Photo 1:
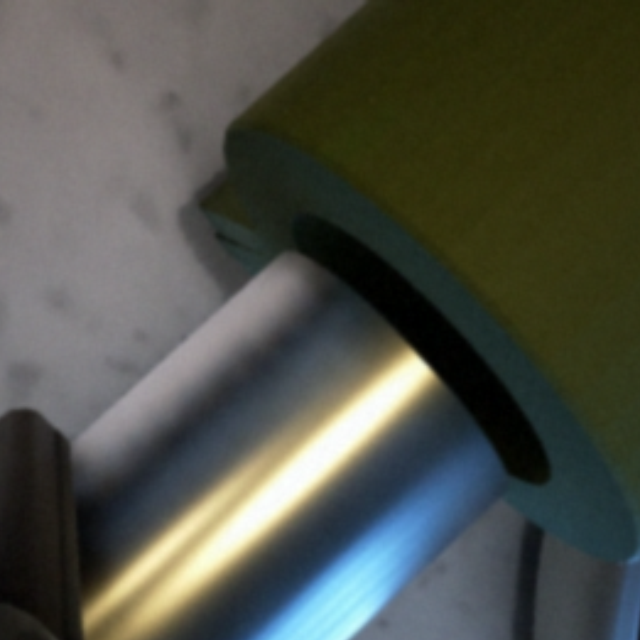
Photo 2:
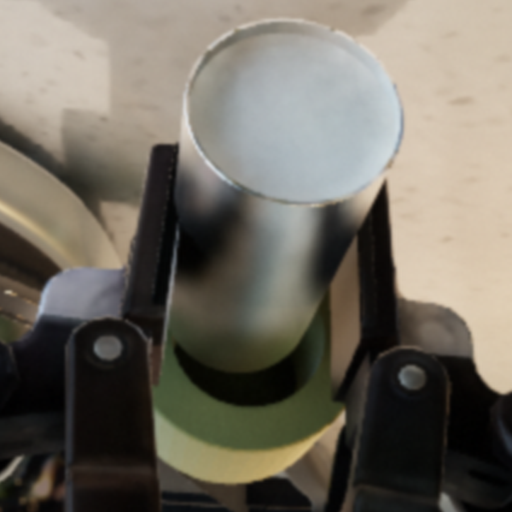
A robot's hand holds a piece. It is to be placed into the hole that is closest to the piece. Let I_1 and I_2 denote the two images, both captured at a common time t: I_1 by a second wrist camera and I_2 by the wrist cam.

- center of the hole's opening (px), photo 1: (415, 351)
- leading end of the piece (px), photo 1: (391, 372)
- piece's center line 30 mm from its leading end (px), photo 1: (159, 586)
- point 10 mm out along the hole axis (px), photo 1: (334, 426)
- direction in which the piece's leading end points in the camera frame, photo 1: [0.74, -0.67, 0.07]
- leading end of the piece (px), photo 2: (236, 304)
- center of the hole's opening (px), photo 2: (248, 333)
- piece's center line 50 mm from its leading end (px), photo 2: (268, 200)
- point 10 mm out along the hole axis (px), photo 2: (254, 318)
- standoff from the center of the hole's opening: 2 mm
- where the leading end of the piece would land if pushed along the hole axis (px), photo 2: (236, 306)
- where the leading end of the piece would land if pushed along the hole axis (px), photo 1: (403, 361)
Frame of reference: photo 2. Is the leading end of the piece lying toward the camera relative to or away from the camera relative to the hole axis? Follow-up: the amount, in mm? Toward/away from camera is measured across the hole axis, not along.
away, 5 mm
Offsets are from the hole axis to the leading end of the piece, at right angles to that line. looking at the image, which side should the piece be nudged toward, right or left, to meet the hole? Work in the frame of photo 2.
right
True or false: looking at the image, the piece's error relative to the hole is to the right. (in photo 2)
False
